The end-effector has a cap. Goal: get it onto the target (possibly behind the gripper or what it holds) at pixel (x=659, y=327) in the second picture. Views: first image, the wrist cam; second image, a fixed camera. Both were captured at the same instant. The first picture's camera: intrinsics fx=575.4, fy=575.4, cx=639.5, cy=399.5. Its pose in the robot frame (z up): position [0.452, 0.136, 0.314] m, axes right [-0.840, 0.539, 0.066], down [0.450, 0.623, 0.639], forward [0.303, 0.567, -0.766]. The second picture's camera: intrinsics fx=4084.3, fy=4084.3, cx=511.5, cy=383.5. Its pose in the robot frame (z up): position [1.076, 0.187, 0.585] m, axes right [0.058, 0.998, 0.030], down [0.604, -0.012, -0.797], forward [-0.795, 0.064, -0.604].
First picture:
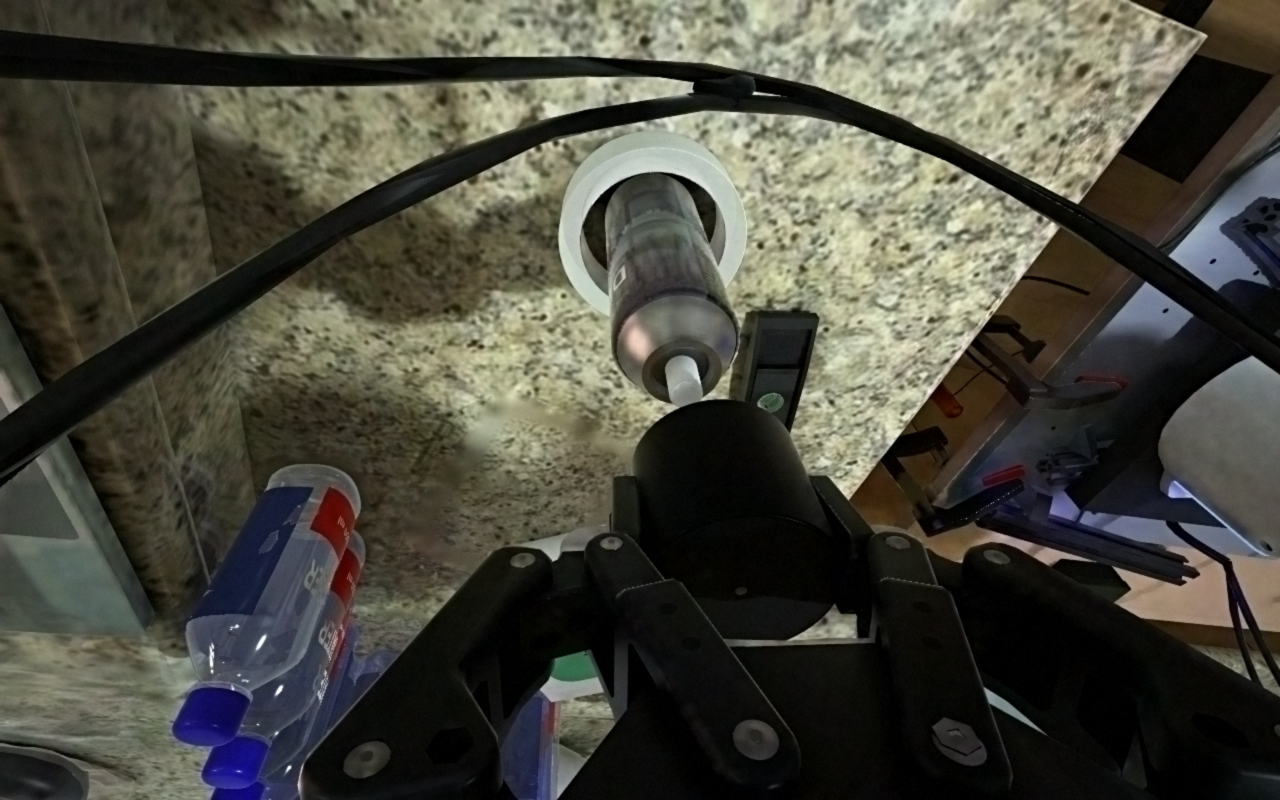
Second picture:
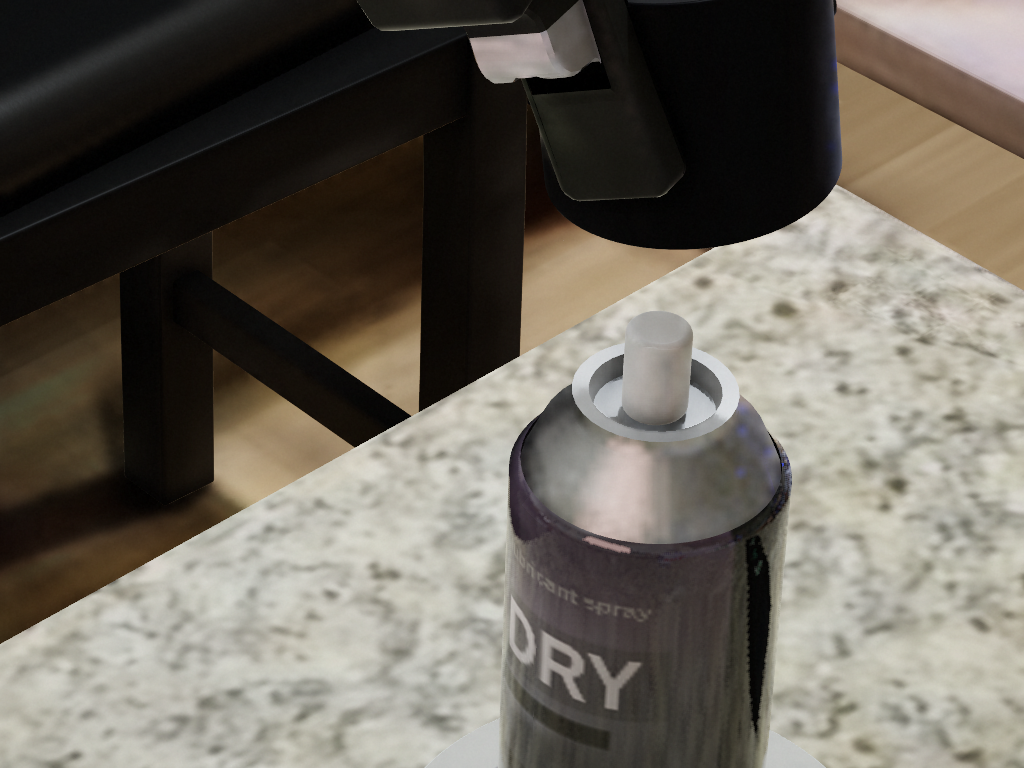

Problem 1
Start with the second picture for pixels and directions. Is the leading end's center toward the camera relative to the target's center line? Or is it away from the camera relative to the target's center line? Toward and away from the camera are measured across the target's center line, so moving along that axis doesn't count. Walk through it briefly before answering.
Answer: The second picture: leading end at (693, 168), target at (659, 327)
The first picture: leading end at (713, 467), target at (686, 397)
Let g be the gap along the axis, d the offset away from the second picture's camera, and s the offset to the right in the second picture
s ≈ 4.0 mm
In the second picture it looks 27.6 mm out along the axis: 0.81 g + 0.59 d = 27.6
In the first picture it looks 3.8 mm across the axis (right is positive): 0.97 d + 0.24 s = 3.8
Solving: g = 31.9 mm, d = 2.9 mm
Answer: Away
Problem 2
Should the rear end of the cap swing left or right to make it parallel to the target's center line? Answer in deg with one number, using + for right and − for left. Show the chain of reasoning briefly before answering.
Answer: Leading end at (693, 168)
30 mm back along its center line: (681, 17)
If it were straight, that would be at (703, 20)
The difference has a component of 22.3 px left
At about 5.96 px/mm, that's 22.3 / 5.96 = 3.7 mm
Its rear end leans asin(3.7 / 30) = 7° that way, so its leading end points right
Answer: +7
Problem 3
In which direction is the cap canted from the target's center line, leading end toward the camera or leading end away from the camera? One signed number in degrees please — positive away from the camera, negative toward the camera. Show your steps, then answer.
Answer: Leading end at (693, 168)
30 mm back along its center line: (681, 17)
If it were straight, that would be at (703, 20)
The difference has a component of 3.0 px away from the camera
At about 3.16 px/mm, that's 3.0 / 3.16 = 0.9 mm
Its rear end leans asin(0.9 / 30) = 2° that way, so its leading end points toward the camera
Answer: -2
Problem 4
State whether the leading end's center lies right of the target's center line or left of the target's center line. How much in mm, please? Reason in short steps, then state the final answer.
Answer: Leading end at (693, 168), target at (659, 327)
Gap along the axis ≈ 32.1 mm
Pushed straight on, it lands at (682, 319)
Its miss has a component of 22.6 px right
Scale that way ≈ 5.67 px/mm
Offset = 22.6 / 5.67 = 4.0 mm
Answer: Right, 4.0 mm
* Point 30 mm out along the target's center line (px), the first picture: (698, 458)
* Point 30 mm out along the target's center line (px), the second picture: (668, 186)
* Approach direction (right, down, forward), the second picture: [-0.03, 0.80, 0.60]
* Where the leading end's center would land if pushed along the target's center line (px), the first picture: (698, 401)
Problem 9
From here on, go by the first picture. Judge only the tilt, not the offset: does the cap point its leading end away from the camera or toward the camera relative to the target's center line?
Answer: Away
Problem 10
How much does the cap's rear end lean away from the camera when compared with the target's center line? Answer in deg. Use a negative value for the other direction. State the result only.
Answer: -7
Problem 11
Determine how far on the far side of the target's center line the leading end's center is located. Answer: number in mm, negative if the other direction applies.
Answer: +3.2
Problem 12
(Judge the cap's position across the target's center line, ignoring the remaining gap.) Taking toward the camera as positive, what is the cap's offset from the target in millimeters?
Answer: -3.2 mm
